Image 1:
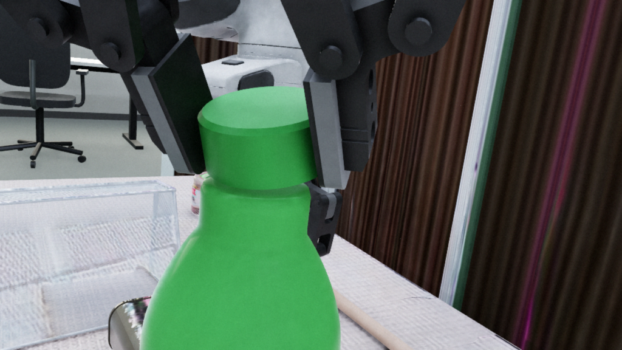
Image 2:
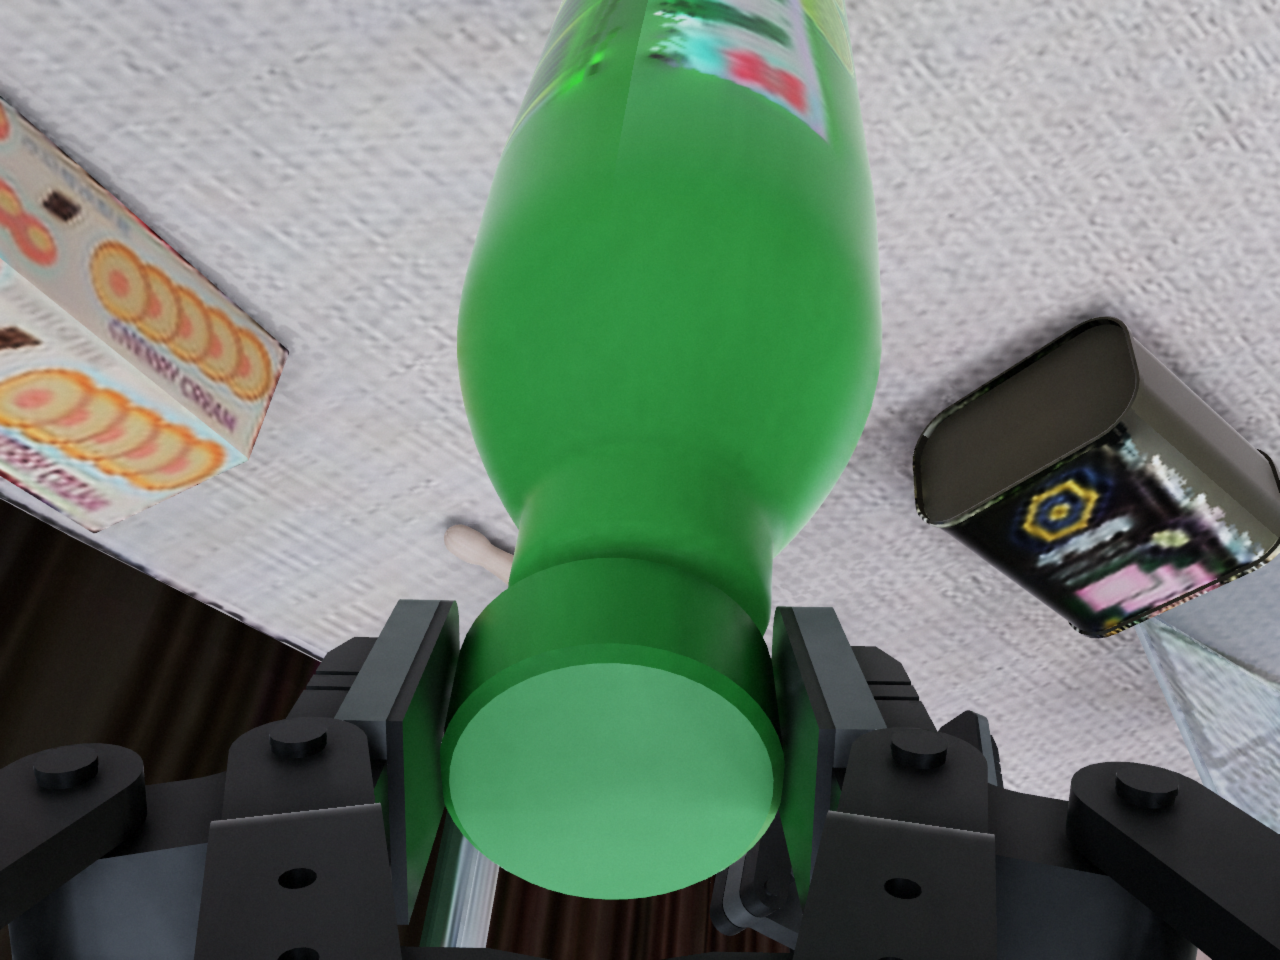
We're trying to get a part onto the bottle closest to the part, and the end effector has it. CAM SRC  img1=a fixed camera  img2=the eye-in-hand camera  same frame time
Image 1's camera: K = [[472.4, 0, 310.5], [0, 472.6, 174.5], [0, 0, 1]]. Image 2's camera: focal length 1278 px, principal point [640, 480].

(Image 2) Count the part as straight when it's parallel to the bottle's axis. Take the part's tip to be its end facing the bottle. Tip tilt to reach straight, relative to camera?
16° toward the camera.

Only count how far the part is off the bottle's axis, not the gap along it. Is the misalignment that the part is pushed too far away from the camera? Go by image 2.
Yes

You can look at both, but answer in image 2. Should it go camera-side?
Yes.

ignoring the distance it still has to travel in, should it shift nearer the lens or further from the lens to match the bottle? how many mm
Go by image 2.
nearer the lens, 4.2 mm

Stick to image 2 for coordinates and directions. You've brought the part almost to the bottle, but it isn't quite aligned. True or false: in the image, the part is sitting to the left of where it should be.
True

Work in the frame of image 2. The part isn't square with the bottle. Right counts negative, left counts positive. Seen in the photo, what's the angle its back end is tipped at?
-3°

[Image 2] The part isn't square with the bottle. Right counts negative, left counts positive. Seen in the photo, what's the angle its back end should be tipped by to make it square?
3°
